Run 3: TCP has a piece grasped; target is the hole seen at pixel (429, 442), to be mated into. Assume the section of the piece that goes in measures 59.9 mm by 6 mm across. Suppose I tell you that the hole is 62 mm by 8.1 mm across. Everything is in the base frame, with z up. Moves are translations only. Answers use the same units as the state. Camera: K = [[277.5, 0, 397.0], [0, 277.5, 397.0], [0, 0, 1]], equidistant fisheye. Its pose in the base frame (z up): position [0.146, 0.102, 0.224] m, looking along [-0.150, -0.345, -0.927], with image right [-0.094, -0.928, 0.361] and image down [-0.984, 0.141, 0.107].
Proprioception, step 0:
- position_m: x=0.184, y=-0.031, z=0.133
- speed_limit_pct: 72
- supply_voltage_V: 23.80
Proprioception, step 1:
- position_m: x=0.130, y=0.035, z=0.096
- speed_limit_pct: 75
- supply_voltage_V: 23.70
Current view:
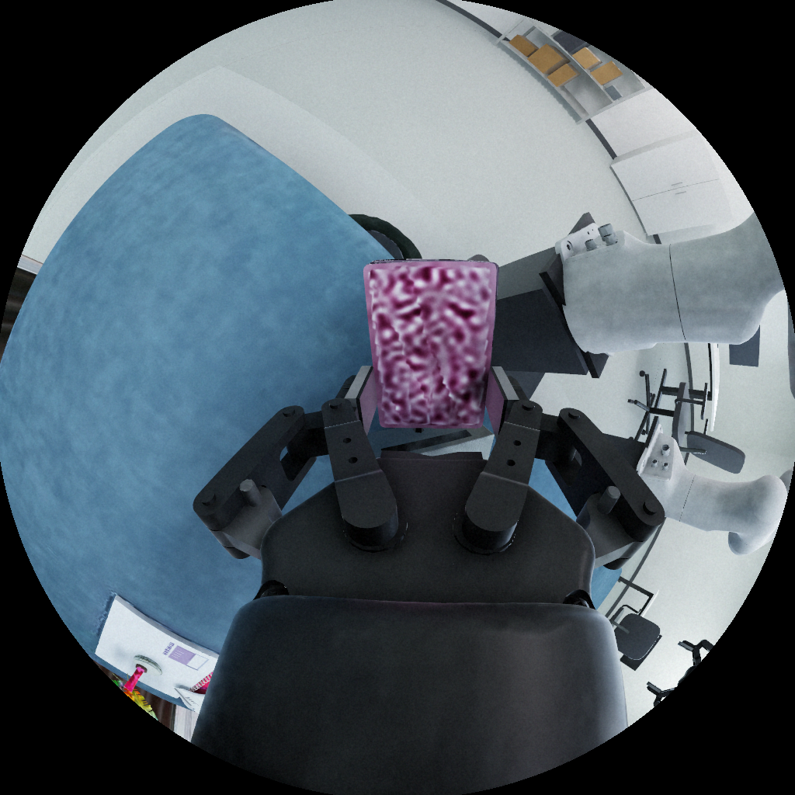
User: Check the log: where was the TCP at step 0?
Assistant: x=0.184, y=-0.031, z=0.133

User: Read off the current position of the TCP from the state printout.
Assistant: x=0.130, y=0.035, z=0.096
